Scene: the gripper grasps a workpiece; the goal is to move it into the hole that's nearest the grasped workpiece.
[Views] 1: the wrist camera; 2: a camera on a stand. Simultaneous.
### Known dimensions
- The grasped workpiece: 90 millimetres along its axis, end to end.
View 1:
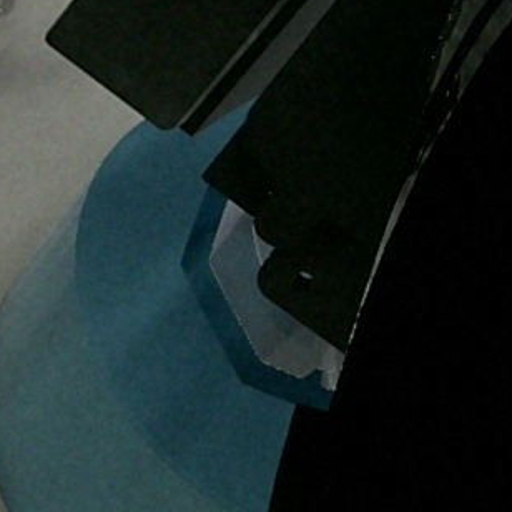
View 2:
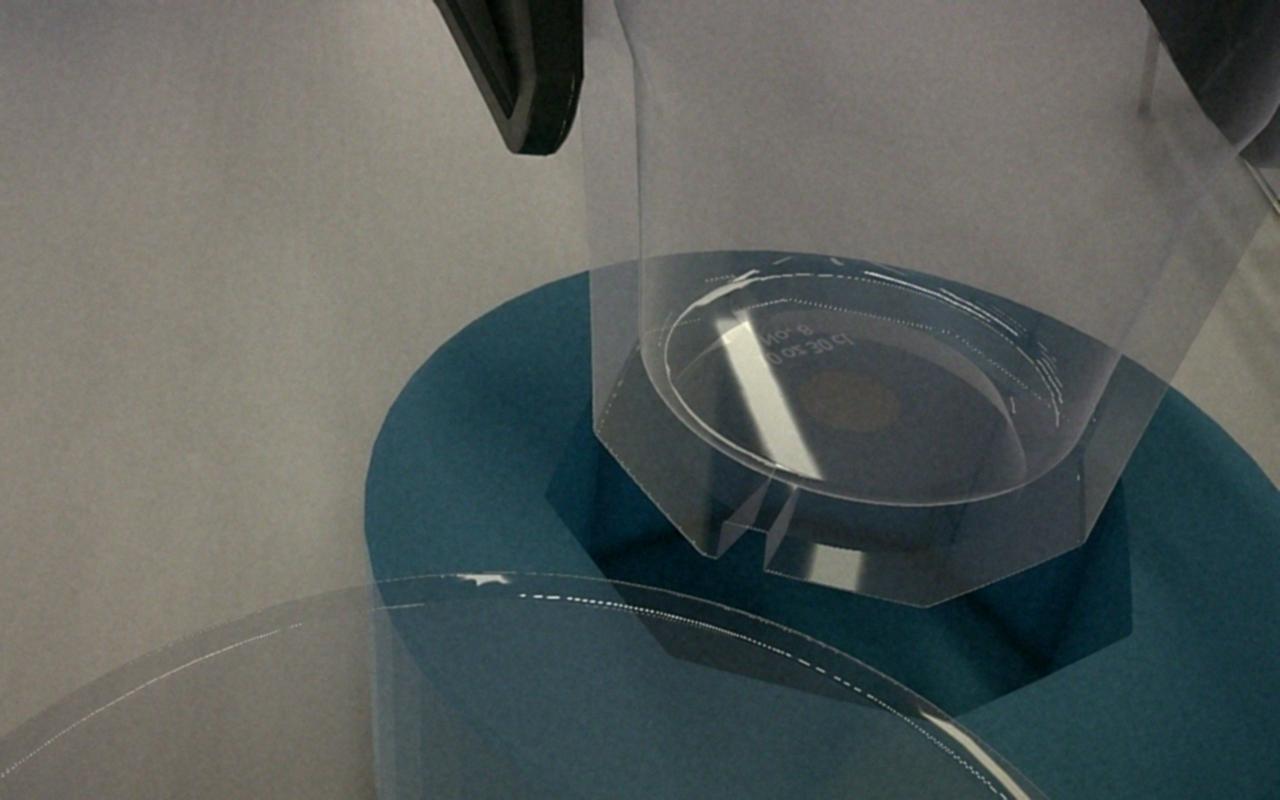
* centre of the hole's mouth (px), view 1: (323, 273)
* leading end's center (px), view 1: (329, 270)
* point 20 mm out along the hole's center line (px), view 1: (367, 231)
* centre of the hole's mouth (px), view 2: (844, 487)
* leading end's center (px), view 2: (844, 431)
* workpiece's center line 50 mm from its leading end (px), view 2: (927, 66)
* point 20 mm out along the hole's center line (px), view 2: (873, 362)
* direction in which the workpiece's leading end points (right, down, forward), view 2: [-0.10, 0.81, 0.58]
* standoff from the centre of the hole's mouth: 6 mm
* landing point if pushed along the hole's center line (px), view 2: (836, 467)
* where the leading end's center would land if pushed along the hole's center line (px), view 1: (316, 283)
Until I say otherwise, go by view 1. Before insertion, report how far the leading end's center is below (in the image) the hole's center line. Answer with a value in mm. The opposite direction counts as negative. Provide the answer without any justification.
1
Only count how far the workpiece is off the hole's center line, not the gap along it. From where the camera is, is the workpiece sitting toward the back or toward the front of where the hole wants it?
front
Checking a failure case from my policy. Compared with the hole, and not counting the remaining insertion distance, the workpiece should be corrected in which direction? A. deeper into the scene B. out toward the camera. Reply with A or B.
A
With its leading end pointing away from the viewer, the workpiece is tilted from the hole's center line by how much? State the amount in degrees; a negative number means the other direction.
1
